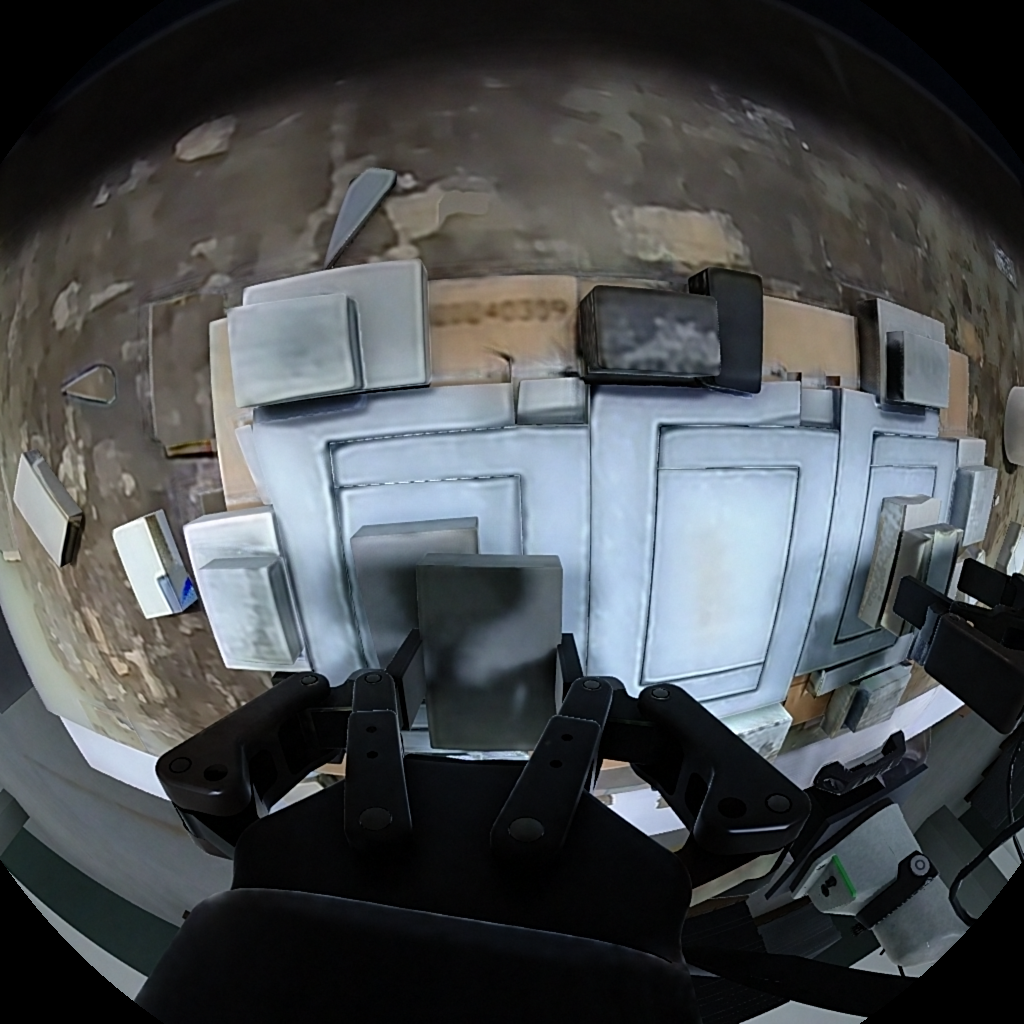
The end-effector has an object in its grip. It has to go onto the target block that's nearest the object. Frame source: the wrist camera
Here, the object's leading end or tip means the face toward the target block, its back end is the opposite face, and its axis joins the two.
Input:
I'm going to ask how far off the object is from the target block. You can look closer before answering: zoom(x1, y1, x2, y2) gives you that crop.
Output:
zoom(220, 430, 670, 880)
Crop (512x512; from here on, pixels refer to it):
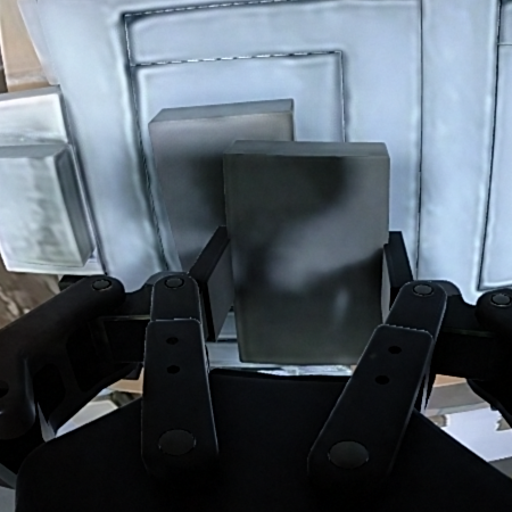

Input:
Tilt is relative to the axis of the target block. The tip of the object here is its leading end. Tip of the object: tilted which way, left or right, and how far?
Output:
5° to the right

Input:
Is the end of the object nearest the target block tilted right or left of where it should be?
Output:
right

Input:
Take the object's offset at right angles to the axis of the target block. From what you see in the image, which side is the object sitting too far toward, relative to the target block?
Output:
The right

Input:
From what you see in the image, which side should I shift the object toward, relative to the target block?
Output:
The left

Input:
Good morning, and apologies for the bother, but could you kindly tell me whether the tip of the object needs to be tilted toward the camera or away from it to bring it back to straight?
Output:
Toward

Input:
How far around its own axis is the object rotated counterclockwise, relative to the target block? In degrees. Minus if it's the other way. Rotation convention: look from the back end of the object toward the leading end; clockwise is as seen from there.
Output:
-3

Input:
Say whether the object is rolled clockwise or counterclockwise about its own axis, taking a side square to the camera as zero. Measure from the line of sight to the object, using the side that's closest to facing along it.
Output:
Counterclockwise
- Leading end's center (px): (311,248)
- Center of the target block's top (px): (232,222)
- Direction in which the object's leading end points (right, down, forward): [0.03, -0.15, 0.99]
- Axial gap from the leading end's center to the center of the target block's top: 11.7 mm
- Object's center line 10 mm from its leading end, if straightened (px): (311,265)
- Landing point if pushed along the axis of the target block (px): (311,231)
